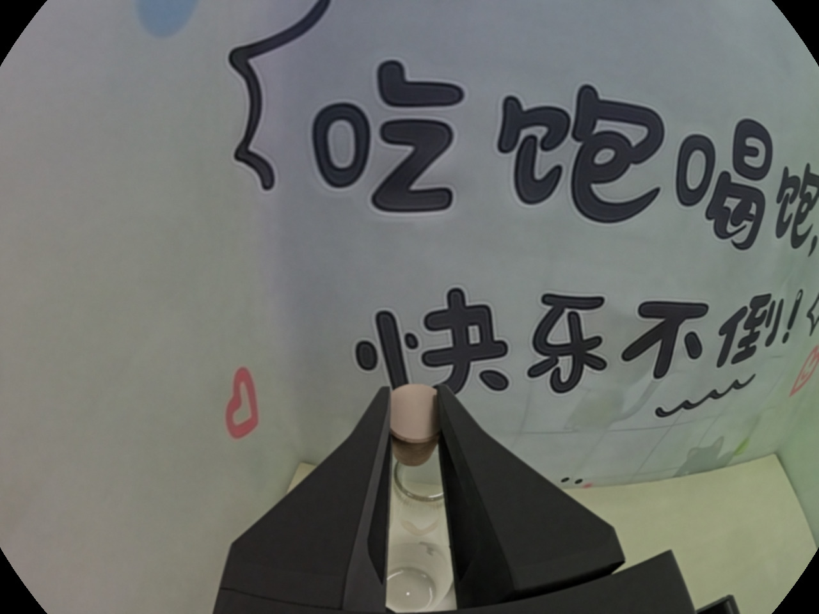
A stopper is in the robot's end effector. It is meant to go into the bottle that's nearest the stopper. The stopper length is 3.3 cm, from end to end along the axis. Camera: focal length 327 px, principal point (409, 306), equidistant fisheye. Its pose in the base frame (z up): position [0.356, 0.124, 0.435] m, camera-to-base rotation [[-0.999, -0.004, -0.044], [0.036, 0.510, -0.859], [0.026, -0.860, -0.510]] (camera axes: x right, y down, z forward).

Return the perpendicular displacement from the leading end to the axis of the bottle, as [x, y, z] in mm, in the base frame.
[-5.9, 7.6, 0.0]

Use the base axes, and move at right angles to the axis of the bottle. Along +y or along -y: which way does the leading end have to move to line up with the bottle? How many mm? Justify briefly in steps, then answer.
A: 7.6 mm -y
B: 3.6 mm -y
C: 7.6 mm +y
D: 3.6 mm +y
Move right ≈ 6.9 mm, along [-0.99, 0.13, 0.00]
Move to the far side ≈ -6.8 mm, along [-0.13, -0.99, 0.00]
y: 6.9 × 0.13 + -6.8 × -0.99 = 7.6 mm
So: C

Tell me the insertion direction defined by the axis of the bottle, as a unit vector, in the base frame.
[0.00, 0.00, -1.00]

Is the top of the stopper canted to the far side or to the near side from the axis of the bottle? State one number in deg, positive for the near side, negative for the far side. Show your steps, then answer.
Leading end at (412, 448)
30 mm back along its center line: (415, 415)
If it were straight, that would be at (415, 400)
The difference has a component of 13.3 px to the near side
At about 2.14 px/mm, that's 13.3 / 2.14 = 6.2 mm
Its top leans asin(6.2 / 30) = 12° that way, so its leading end points to the far side
So: 12

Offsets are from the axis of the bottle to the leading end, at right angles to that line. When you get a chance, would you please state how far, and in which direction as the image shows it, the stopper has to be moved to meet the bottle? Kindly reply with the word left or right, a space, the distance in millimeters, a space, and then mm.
right 6.9 mm

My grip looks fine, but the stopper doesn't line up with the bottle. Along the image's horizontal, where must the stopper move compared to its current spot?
To the right of it.

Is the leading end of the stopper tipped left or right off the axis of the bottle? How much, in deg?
Left, 1 deg

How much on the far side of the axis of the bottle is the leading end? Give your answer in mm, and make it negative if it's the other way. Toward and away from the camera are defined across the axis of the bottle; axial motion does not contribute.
6.8

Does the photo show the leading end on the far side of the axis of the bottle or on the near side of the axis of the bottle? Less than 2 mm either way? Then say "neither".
Far side

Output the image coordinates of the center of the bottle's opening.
(426, 471)

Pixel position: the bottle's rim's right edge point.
(453, 473)

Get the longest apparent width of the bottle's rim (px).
53 px

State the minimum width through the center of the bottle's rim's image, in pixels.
43 px

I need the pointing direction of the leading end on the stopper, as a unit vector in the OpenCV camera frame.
[-0.03, 0.73, 0.68]

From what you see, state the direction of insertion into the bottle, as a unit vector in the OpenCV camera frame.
[-0.03, 0.86, 0.51]

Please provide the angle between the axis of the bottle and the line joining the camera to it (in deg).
31 deg

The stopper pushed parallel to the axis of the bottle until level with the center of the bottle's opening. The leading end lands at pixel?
(411, 457)
